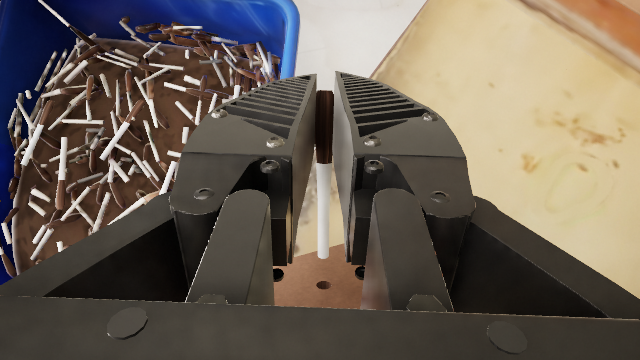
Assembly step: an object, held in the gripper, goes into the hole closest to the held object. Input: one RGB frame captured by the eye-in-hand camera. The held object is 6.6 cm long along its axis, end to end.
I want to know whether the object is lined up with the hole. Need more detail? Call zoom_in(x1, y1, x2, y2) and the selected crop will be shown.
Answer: zoom_in(260, 170, 390, 300)
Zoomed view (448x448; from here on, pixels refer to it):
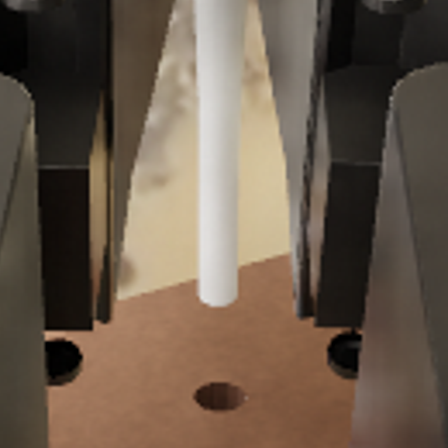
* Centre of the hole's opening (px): (220, 396)
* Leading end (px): (218, 295)
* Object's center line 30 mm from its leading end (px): (219, 60)
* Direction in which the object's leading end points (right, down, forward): [0.00, 0.93, 0.37]
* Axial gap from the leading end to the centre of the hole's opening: 1.2 cm
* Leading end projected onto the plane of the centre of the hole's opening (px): (217, 385)
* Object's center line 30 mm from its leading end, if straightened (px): (220, 56)
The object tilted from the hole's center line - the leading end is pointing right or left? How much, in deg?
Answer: 0 degrees
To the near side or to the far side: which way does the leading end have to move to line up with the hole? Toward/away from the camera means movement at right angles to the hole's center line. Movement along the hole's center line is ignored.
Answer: Near side
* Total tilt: 2 degrees
